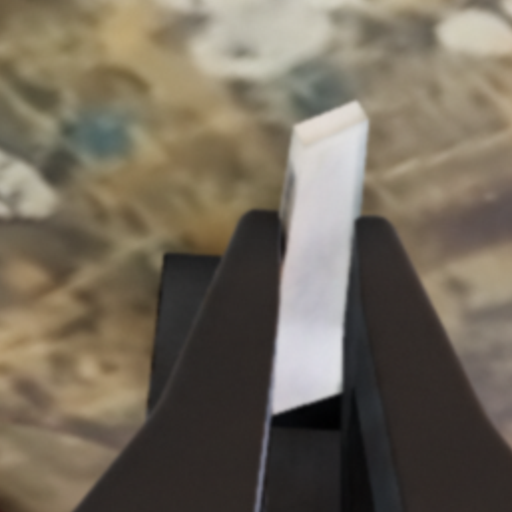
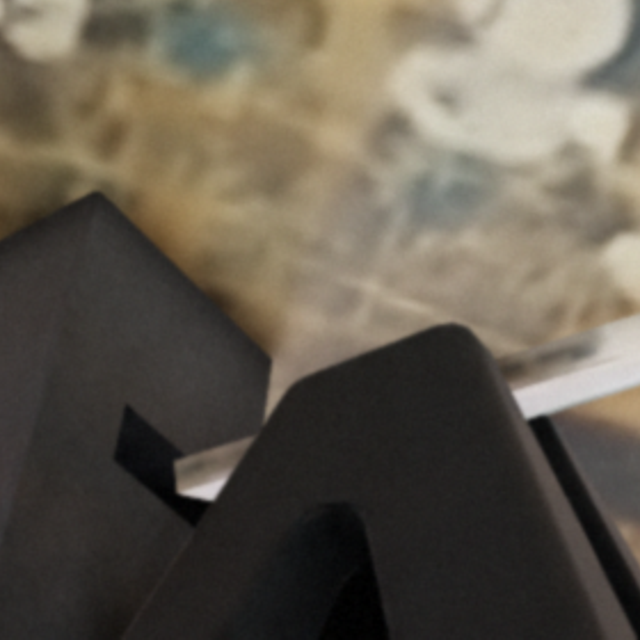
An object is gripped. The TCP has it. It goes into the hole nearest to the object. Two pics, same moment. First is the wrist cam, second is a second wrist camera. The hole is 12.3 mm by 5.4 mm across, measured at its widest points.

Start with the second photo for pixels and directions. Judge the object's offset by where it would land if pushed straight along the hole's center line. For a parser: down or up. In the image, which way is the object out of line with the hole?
down
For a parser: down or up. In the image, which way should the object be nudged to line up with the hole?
up
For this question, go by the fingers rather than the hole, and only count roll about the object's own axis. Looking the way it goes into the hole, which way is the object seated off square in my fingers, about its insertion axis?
Counterclockwise
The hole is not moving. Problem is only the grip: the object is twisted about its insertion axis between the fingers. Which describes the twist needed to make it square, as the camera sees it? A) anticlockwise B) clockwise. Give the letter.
B
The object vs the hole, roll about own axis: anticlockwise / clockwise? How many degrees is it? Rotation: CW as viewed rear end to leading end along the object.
anticlockwise, 24.6°
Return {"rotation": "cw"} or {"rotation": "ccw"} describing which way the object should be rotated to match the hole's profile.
{"rotation": "cw"}
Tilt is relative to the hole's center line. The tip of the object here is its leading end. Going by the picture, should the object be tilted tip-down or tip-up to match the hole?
tip-down
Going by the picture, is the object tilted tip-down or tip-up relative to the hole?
tip-up
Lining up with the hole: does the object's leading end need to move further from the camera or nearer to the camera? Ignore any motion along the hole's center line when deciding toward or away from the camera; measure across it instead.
further
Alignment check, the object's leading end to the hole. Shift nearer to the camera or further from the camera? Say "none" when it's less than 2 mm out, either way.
none
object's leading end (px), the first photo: (296, 396)
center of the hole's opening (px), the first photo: (289, 405)
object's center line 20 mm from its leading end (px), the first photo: (313, 259)
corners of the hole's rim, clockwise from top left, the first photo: (229, 380), (351, 387), (351, 431), (226, 424)
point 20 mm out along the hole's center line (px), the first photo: (301, 266)
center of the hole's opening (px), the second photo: (171, 475)
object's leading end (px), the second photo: (214, 486)
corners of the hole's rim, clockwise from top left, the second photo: (125, 403), (224, 489), (215, 546), (113, 459)
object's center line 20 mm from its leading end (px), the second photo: (447, 411)
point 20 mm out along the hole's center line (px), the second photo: (388, 390)
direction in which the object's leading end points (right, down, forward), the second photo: [-0.80, 0.34, 0.50]
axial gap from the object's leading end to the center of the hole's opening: 4 mm
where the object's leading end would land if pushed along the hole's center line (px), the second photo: (170, 503)
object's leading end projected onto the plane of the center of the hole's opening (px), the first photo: (294, 425)
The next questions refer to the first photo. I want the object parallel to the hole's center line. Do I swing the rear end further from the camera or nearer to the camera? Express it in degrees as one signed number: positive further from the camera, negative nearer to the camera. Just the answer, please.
2.0
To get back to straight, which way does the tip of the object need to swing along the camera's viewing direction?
Toward the camera
